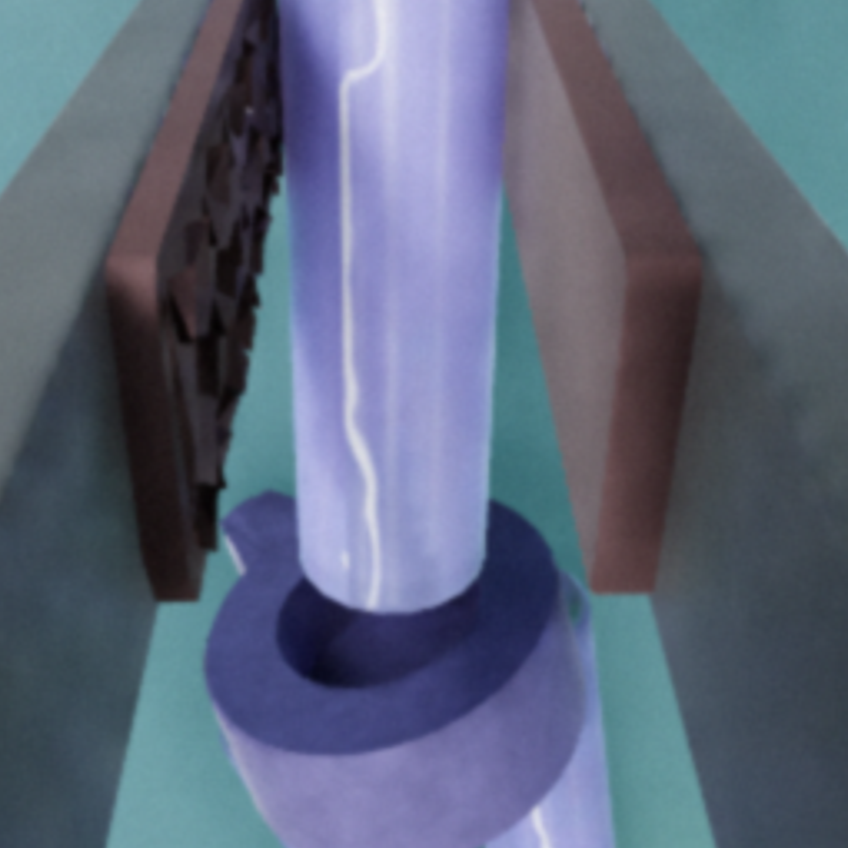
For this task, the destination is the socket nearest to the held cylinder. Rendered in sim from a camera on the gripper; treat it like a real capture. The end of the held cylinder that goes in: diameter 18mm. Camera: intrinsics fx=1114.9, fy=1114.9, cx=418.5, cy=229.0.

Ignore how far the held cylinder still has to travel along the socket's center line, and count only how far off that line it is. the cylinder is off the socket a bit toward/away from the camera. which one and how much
toward, 7.5 mm
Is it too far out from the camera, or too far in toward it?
Too far in toward the camera, 7.5 mm.
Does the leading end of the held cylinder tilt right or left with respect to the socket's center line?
left
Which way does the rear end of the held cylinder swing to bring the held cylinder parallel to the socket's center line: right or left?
left
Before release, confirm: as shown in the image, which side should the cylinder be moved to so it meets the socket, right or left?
Left
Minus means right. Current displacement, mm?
-2.9 mm
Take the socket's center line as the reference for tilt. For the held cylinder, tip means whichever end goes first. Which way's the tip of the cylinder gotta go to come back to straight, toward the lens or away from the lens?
Toward
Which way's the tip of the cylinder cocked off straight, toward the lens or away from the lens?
Away
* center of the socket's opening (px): [378, 603]
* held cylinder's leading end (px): [392, 555]
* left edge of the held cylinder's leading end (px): [300, 570]
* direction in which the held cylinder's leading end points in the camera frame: [-0.02, 0.92, 0.40]
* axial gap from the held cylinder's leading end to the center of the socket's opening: 11.3 mm
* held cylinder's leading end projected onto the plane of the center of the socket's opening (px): [419, 640]
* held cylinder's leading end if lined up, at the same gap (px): [350, 521]
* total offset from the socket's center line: 8.0 mm
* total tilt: 14.9 degrees
